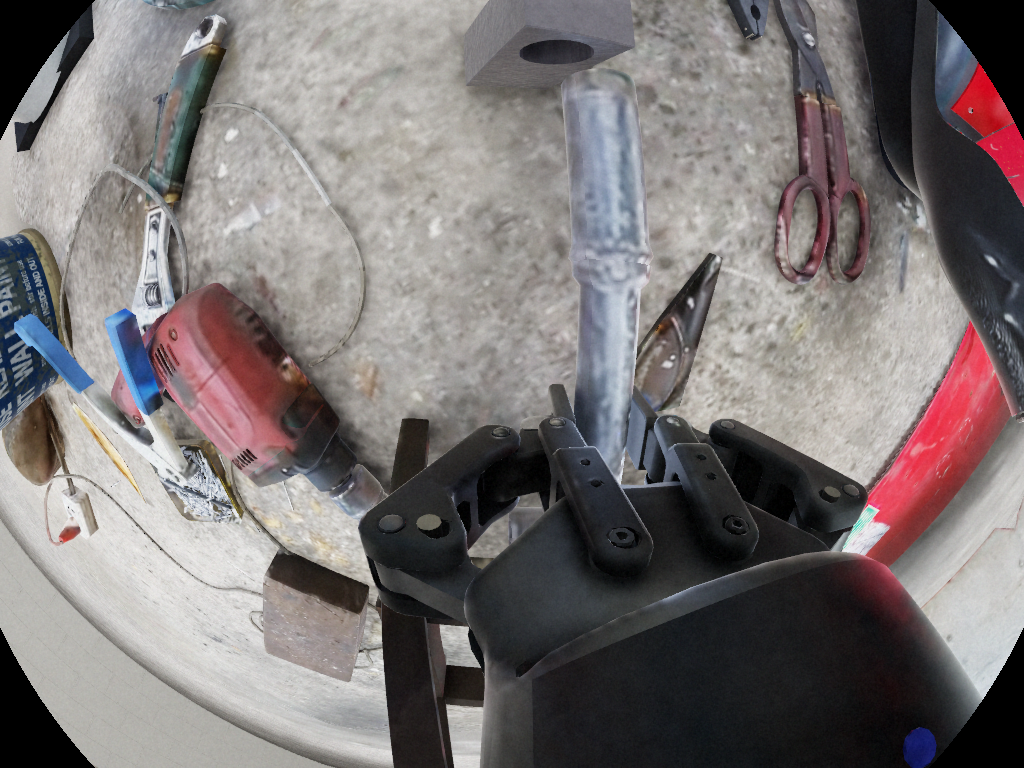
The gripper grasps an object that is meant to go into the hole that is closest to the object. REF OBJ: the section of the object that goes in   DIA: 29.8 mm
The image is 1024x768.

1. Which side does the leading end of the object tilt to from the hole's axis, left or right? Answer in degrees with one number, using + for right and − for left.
-3
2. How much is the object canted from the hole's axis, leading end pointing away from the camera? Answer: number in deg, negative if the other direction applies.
13
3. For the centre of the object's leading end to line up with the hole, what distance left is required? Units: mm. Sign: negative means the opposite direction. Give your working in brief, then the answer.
Leading end at (597, 86), hole at (556, 53)
Gap along the axis ≈ 16.2 mm
Pushed straight in, it lands at (595, 51)
Its miss has a component of 38.9 px right
Scale that way ≈ 2.49 px/mm
Offset = 38.9 / 2.49 = 15.6 mm
Answer: 15.6
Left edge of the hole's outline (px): (518, 55)
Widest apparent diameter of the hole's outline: 76 px
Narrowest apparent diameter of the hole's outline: 25 px
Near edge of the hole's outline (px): (553, 39)
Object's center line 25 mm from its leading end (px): (603, 139)
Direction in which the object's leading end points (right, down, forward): [-0.05, -0.97, -0.24]
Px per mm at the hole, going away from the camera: 0.8
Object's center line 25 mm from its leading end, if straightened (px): (600, 143)
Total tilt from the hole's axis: 13 degrees
